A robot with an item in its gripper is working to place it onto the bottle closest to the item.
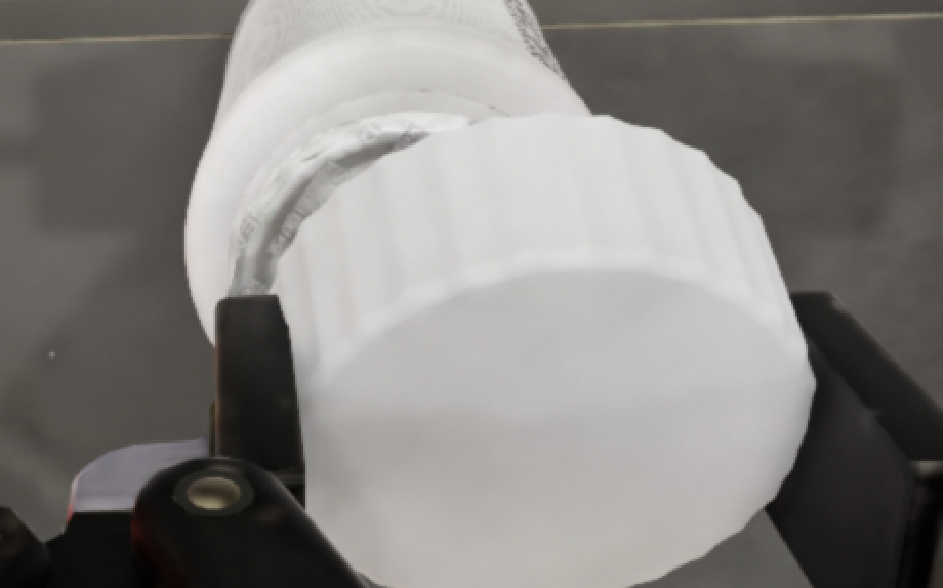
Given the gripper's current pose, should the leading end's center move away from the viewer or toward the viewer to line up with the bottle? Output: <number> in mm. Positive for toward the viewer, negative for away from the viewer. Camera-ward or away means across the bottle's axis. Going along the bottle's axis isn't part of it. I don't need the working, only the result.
-0.6
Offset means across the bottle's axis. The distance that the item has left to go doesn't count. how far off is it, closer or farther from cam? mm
closer, 0.6 mm
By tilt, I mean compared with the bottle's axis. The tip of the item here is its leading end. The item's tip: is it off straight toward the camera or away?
Toward, by 23°.
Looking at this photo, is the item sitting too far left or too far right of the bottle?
It's sitting too far right.
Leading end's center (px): (513, 312)
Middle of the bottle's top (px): (411, 293)
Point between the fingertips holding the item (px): (512, 366)
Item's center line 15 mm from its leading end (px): (539, 421)
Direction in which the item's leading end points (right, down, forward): [-0.04, -0.68, 0.73]
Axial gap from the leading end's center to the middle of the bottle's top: 12.5 mm
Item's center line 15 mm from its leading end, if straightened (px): (530, 372)
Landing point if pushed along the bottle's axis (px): (502, 270)
